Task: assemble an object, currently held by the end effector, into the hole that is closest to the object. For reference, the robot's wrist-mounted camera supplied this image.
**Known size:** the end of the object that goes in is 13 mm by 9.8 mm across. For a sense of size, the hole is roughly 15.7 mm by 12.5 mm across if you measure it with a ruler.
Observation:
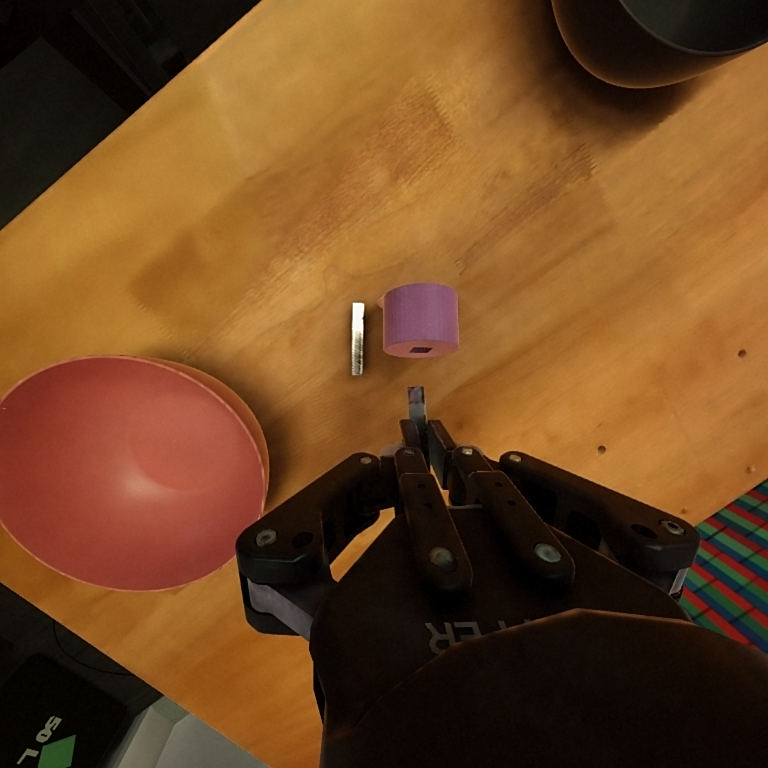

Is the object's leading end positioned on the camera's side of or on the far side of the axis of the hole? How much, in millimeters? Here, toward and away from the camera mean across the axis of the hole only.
Hard to tell from this view: somewhere between 7 mm to the camera's side and 5 mm to the far side. A closer look or another angle would help.
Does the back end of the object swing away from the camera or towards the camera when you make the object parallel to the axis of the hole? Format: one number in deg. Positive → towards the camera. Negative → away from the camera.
-9
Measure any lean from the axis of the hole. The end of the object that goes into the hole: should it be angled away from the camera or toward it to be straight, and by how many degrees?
Toward the camera, 9°
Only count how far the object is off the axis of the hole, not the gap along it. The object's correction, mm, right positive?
3 mm
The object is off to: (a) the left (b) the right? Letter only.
a
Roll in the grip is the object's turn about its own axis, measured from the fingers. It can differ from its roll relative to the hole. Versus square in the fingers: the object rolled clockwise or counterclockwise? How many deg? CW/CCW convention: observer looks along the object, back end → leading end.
counterclockwise, 14°
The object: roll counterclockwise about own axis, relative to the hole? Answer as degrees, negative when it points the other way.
17
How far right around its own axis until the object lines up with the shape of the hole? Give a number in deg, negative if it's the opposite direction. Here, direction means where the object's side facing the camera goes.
17
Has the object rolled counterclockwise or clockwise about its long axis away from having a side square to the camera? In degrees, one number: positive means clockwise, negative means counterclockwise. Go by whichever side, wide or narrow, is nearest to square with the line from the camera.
-4
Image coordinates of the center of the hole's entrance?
[420, 350]
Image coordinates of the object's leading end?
[416, 389]
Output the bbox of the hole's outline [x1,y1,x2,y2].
[408, 347, 433, 353]
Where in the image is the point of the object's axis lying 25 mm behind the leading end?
[418, 430]
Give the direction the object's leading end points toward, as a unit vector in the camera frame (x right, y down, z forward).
[-0.02, -0.96, 0.27]
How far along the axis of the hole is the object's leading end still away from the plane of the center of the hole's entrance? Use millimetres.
25 mm
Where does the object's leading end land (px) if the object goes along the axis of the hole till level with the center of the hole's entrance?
[415, 349]
